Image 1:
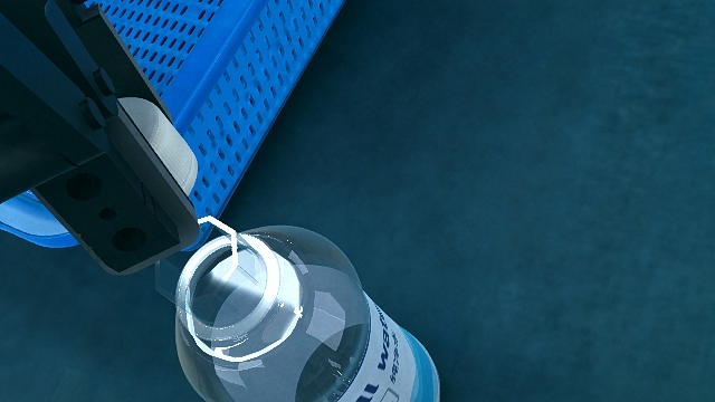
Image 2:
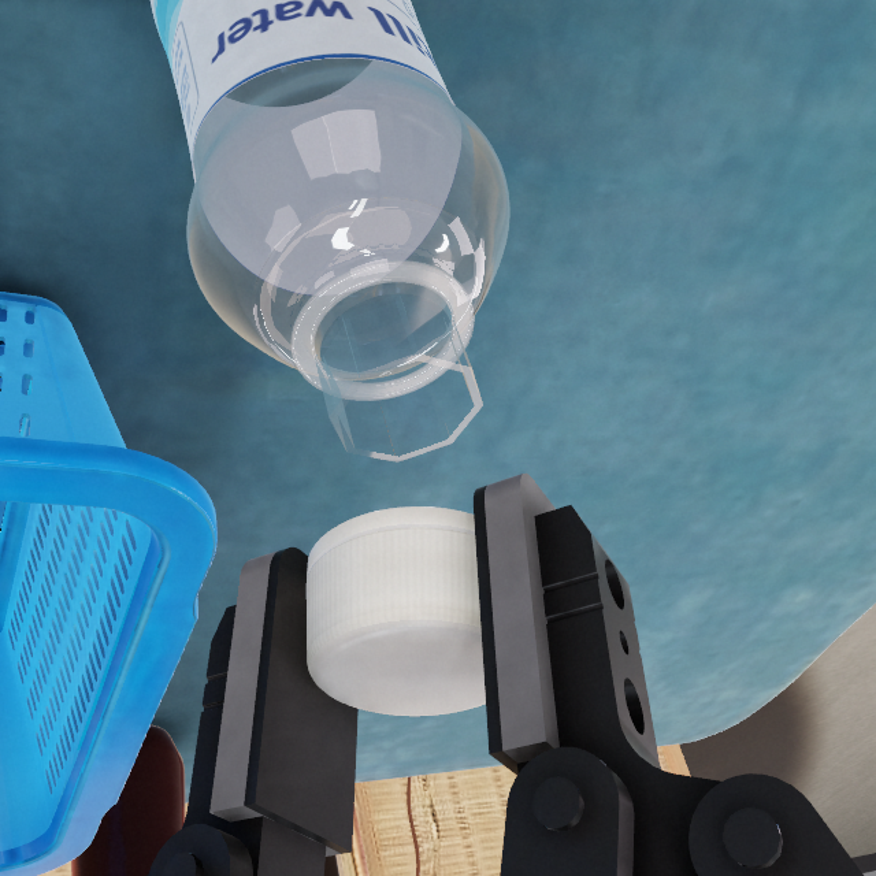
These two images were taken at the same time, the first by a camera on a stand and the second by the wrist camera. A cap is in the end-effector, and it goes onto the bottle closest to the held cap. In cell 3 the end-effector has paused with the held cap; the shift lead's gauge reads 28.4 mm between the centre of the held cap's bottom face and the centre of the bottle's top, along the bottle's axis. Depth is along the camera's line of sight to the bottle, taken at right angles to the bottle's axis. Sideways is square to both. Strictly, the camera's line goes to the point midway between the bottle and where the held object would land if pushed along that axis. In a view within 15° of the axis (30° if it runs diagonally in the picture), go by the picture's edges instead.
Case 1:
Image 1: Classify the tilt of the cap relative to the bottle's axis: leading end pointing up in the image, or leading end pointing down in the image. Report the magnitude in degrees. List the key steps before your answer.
Leading end at (138, 191)
10 mm back along its center line: (114, 162)
If it were straight, that would be at (113, 170)
The difference has a component of 7.6 px up in the image
At about 4.58 px/mm, that's 7.6 / 4.58 = 1.7 mm
Its back end leans asin(1.7 / 10) = 10° that way, so its leading end points down in the image
Final answer: Down, 10°
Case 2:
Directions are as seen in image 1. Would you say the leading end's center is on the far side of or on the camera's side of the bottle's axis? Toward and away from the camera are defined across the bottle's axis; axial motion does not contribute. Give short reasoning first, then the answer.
Image 1: leading end at (138, 191), bottle at (195, 260)
Image 2: leading end at (416, 565), bottle at (408, 411)
Let g be the gap along the axis, d the offset away from image 1's camera, and s the offset downward in image 1
s ≈ -4.2 mm
In image 1 it looks 20.3 mm out along the axis: 0.62 g + 0.78 d + 0.01 s = 20.3
In image 2 it looks -5.3 mm across the axis (right is positive): -0.73 d + 0.68 s = -5.3
Solving: g = 28.6 mm, d = 3.3 mm
Final answer: Far side
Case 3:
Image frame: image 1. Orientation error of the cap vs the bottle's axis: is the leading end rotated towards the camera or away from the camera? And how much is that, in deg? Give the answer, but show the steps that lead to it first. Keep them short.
Leading end at (138, 191)
10 mm back along its center line: (114, 162)
If it were straight, that would be at (113, 170)
The difference has a component of 4.9 px away from the camera
At about 3.19 px/mm, that's 4.9 / 3.19 = 1.5 mm
Its back end leans asin(1.5 / 10) = 9° that way, so its leading end points towards the camera
Final answer: Towards, 9°
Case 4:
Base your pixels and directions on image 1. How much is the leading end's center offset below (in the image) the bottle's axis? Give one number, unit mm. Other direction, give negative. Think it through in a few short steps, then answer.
Leading end at (138, 191), bottle at (195, 260)
Gap along the axis ≈ 28.4 mm
Pushed straight on, it lands at (198, 241)
Its miss has a component of 16.3 px up in the image
Scale that way ≈ 3.92 px/mm
Offset = 16.3 / 3.92 = 4.2 mm
Final answer: -4.2
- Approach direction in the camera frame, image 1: [0.32, 0.45, 0.83]
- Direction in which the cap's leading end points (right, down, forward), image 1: [0.32, 0.64, 0.70]
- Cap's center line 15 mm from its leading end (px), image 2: (417, 662)
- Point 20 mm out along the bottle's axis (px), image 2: (438, 509)
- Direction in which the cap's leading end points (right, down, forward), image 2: [-0.02, -0.79, 0.62]
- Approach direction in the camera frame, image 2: [-0.25, -0.75, 0.62]
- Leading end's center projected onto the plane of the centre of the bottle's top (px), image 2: (375, 418)
